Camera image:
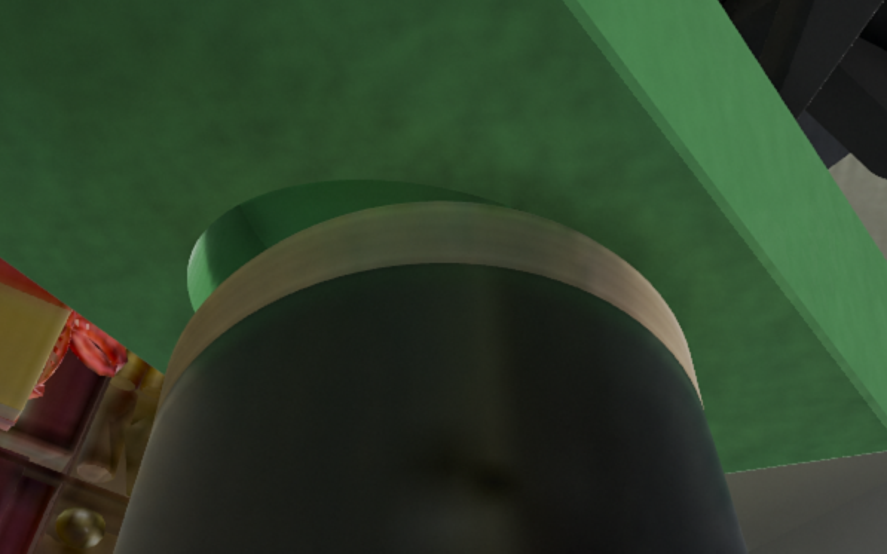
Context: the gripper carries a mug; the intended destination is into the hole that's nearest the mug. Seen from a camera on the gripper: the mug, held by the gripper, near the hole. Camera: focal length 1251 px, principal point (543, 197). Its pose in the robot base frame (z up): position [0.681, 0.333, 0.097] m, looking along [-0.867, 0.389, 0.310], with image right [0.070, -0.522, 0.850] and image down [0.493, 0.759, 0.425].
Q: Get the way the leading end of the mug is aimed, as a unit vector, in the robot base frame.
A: [-1.00, -0.05, -0.04]
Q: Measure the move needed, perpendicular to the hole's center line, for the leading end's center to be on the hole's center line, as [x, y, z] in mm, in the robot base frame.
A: [-5.8, 12.6, 0.9]
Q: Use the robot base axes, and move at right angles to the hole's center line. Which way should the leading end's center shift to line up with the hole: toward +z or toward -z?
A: +z
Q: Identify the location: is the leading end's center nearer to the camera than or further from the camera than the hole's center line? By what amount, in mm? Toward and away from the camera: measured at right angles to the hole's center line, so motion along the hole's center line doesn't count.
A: nearer, 13.4 mm
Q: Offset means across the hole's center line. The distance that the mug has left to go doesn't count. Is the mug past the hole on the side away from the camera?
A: No
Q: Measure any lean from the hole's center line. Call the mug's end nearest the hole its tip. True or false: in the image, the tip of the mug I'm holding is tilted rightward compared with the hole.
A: False
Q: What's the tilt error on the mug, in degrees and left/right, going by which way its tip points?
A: 9° left
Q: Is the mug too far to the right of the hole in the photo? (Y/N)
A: Y
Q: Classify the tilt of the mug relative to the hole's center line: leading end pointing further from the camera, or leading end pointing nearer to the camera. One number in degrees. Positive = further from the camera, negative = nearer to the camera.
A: 20
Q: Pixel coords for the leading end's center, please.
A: (432, 405)
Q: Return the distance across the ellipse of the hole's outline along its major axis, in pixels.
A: 488 px
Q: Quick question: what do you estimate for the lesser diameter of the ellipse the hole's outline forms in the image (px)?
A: 258 px
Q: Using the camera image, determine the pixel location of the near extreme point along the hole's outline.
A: (460, 189)
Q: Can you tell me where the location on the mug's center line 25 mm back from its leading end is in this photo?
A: (433, 534)
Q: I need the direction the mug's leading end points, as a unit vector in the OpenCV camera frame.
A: [-0.08, -0.55, 0.83]
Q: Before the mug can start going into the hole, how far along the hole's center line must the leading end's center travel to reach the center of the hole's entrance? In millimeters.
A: 19.4 mm
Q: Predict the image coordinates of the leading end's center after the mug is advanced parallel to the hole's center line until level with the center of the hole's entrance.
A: (458, 299)
